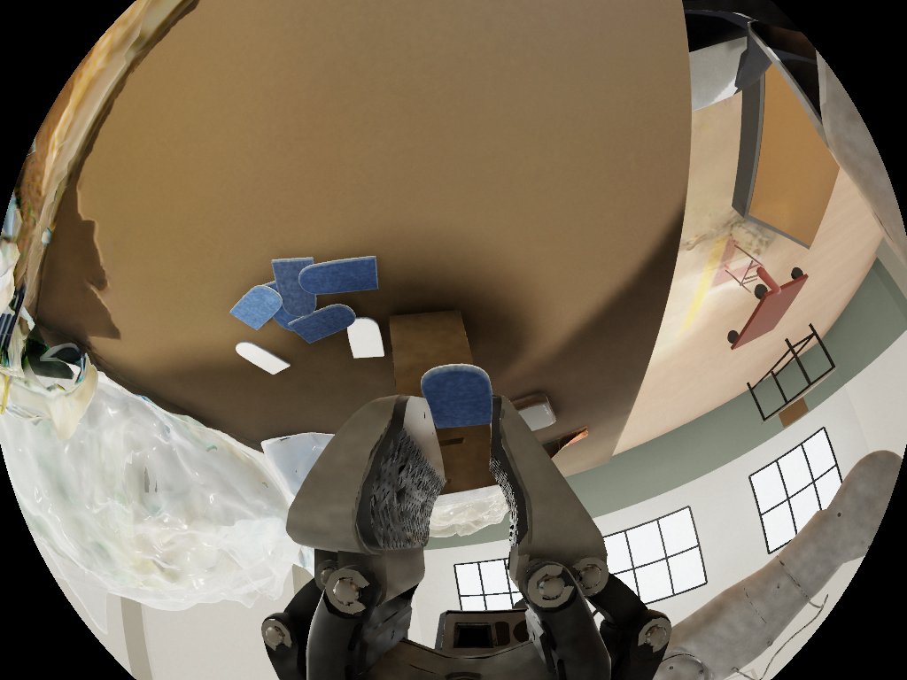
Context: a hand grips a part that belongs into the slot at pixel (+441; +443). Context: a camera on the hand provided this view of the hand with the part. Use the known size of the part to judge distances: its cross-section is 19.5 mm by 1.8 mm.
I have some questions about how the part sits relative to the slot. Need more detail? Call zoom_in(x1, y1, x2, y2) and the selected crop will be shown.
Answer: zoom_in(380, 350, 520, 490)
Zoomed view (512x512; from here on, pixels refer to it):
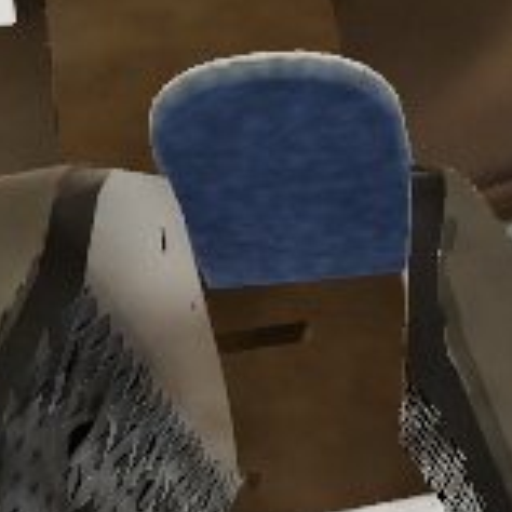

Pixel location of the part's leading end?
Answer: (313,272)

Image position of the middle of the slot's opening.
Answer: (225,343)

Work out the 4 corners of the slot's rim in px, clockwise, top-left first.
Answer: (136,344), (309,320), (313,339), (139,365)

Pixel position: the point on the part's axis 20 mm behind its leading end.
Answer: (288,177)

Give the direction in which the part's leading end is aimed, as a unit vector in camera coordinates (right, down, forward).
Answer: [0.13, 0.59, 0.80]

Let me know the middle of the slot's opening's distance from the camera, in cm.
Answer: 13.6 cm

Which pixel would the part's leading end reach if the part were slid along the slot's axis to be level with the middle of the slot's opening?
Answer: (280,365)

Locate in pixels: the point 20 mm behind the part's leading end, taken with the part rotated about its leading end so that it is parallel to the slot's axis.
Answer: (347,176)

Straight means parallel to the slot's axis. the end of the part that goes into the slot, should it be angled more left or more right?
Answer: left

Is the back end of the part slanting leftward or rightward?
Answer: It slants leftward.

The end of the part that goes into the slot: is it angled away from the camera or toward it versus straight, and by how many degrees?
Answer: Away from the camera, 3.2°

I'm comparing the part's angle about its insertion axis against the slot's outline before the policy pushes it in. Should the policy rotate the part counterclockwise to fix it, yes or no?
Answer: Yes.

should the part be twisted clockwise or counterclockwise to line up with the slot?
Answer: counterclockwise

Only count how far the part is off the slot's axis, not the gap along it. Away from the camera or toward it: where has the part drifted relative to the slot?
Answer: Toward it

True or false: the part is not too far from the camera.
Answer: True

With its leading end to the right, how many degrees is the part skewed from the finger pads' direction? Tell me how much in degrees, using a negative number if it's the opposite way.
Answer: 1.5
